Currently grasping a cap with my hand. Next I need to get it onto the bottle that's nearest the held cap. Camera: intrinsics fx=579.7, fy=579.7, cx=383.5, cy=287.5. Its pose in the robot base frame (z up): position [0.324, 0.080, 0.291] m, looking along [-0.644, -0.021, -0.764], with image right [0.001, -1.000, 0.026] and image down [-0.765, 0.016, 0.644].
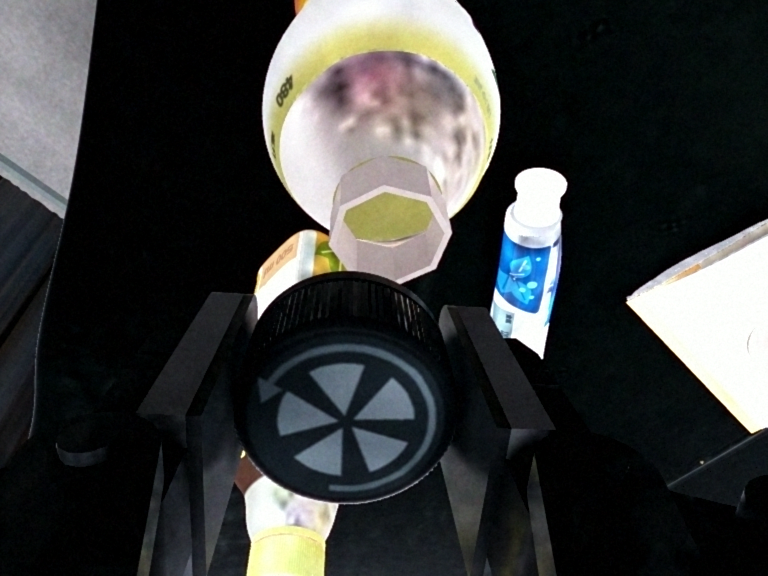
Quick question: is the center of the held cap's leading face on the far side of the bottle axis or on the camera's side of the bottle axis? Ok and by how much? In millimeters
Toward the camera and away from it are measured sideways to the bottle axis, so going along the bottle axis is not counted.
Camera's side, 1.0 mm

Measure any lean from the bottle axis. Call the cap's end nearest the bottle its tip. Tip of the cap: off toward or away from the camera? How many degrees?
Away, 16°

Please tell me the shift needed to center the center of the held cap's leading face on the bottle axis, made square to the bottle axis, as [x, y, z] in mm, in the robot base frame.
[-1.0, -8.1, 0.0]

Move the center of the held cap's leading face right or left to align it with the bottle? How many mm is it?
Right, 8.1 mm

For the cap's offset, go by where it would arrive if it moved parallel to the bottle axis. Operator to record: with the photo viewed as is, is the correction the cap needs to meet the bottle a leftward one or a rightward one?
Rightward

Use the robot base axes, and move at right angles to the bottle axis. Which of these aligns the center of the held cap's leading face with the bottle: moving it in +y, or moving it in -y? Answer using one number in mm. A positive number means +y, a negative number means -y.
-8.1

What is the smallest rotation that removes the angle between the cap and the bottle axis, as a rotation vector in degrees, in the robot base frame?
[-1, -16, 0]

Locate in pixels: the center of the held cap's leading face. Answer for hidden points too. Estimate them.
(347, 360)

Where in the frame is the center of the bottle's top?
(390, 239)

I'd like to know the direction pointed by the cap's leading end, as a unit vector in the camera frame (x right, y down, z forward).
[-0.04, -0.41, 0.91]

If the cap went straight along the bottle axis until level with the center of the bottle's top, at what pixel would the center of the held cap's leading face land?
(351, 235)
